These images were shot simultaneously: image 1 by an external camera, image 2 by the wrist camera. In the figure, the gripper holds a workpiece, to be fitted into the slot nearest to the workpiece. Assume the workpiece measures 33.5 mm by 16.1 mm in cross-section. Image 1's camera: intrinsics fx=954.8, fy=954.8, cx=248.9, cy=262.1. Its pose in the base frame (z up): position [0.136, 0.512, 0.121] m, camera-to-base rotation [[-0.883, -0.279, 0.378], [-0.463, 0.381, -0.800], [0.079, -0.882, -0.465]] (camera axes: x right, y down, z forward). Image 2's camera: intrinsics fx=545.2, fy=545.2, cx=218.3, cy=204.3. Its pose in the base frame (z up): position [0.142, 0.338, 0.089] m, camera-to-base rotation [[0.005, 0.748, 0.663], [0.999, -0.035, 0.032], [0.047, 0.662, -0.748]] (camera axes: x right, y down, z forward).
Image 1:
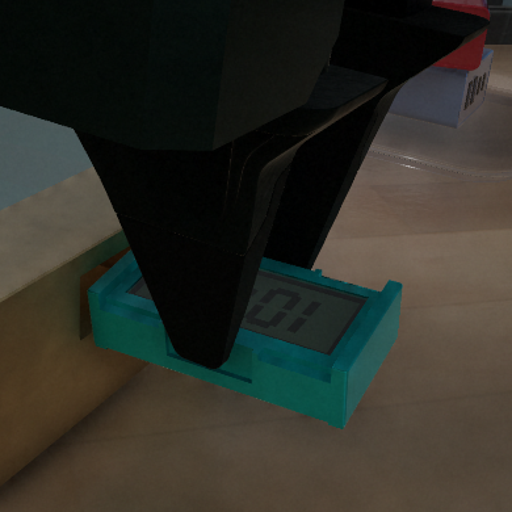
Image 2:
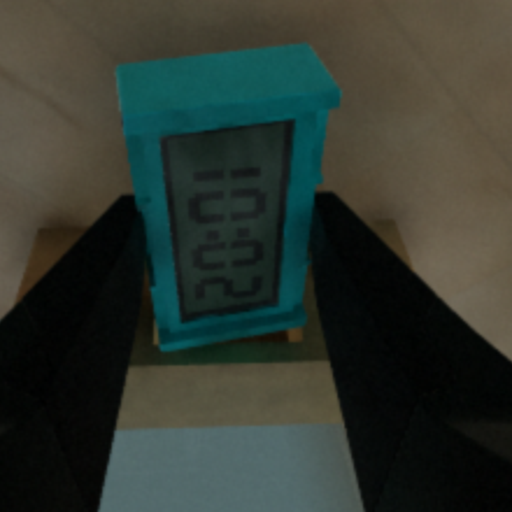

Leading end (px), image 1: [129, 280]
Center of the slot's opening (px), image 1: [122, 280]
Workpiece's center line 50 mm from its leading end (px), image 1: [322, 338]
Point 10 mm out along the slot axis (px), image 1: [158, 292]
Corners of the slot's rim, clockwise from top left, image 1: [79, 276], [162, 225], [159, 284], [79, 341]
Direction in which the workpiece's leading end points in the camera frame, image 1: [-0.89, -0.25, 0.38]
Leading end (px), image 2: [227, 311]
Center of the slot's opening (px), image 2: [227, 313]
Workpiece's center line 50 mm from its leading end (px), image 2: [224, 138]
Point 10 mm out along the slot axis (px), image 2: [227, 285]
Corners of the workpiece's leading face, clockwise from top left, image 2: [153, 296], [286, 273], [306, 326], [161, 353]
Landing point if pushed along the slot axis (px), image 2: [227, 315]
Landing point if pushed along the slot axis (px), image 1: [122, 277]
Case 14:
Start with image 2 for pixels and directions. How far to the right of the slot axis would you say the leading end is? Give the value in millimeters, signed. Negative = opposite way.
0
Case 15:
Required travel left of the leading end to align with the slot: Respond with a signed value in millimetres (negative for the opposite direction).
0
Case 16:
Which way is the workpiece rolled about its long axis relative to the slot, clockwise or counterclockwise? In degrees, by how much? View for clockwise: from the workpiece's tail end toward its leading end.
Counterclockwise, 10 degrees
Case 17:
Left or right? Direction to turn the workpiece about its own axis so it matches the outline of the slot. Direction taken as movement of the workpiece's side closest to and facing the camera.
Left
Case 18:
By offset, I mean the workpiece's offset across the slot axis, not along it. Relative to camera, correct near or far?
Far
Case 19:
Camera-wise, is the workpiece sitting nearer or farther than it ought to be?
nearer
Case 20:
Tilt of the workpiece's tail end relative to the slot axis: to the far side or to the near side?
Near side
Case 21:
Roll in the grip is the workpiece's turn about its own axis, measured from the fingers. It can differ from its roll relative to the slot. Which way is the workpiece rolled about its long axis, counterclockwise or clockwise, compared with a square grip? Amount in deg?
Counterclockwise, 12 degrees
